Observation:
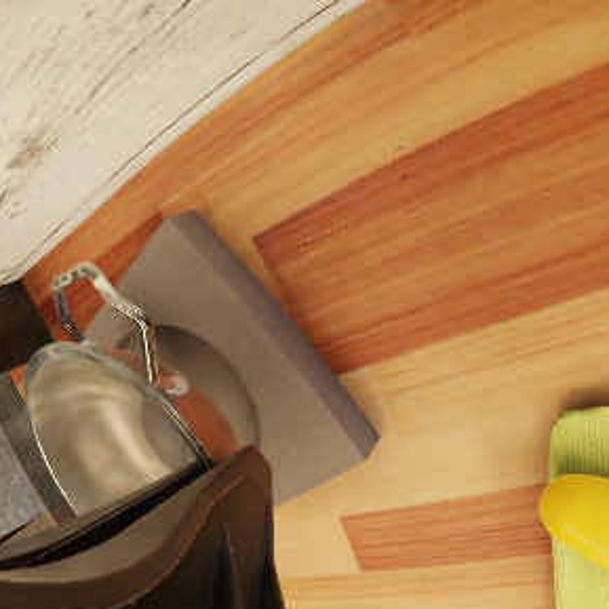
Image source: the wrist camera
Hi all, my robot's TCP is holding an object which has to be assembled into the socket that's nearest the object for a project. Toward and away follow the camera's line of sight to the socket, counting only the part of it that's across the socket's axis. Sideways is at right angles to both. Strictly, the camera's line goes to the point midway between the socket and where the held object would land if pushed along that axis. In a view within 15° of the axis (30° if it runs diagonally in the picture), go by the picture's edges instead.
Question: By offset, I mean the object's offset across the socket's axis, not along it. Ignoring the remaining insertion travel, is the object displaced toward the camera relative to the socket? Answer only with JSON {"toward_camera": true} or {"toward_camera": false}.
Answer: {"toward_camera": true}

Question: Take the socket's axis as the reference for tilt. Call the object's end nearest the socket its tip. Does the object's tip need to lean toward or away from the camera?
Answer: It needs to lean away from the camera.

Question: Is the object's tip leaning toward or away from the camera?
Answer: It's leaning toward the camera.

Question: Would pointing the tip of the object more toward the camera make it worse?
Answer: Yes
